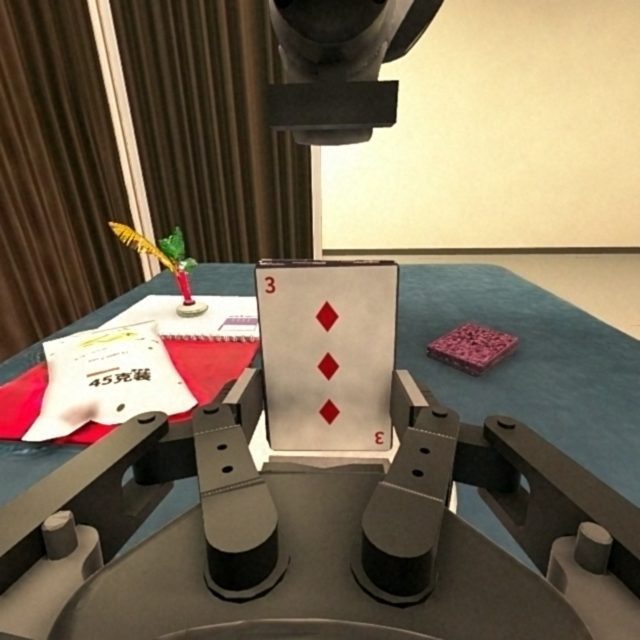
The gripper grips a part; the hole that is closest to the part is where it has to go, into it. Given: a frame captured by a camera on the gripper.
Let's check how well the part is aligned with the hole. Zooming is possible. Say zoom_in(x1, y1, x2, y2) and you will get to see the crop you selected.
zoom_in(160, 190, 550, 580)
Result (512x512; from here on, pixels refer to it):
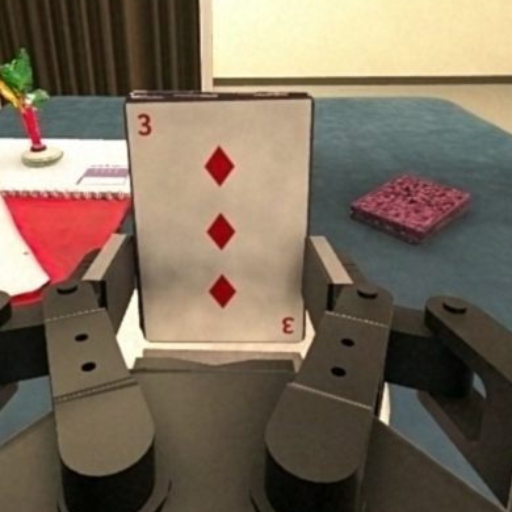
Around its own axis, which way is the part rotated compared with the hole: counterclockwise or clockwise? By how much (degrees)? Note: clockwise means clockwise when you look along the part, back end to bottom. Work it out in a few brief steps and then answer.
Across its bottom, its midline runs from (143,337) to (300,339)
Matched to the hole, that would run from (143,336) to (300,340)
So it's rolled about 1° counterclockwise
=> Counterclockwise, 1°
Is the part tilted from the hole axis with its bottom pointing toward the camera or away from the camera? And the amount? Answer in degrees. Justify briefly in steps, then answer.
If it were straight, the part would be seen about 46° from end-on
It's seen about 52° from end-on
Its back end leans 52 - 46 = 6° away from the camera, so its bottom points toward the camera
=> Toward, 6°
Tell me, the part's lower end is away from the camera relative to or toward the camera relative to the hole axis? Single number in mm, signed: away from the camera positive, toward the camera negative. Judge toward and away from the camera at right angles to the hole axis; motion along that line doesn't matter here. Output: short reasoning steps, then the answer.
Bottom at (221,338), hole at (222,359)
Gap along the axis ≈ 14.3 mm
Pushed straight in, it lands at (221,367)
Its miss has a component of 7.3 px toward the camera
Scale that way ≈ 2.03 px/mm
Offset = 7.3 / 2.03 = 3.6 mm
=> -3.6
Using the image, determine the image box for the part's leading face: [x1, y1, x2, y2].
[144, 332, 302, 344]
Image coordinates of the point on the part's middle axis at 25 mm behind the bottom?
(220,279)
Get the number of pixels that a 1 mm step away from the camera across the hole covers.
2.0
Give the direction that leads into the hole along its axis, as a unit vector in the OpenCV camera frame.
[0.02, 0.92, 0.39]
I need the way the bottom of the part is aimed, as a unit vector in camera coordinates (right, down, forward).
[0.02, 0.96, 0.29]
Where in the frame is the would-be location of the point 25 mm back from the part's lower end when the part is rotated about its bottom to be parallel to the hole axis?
(221,283)
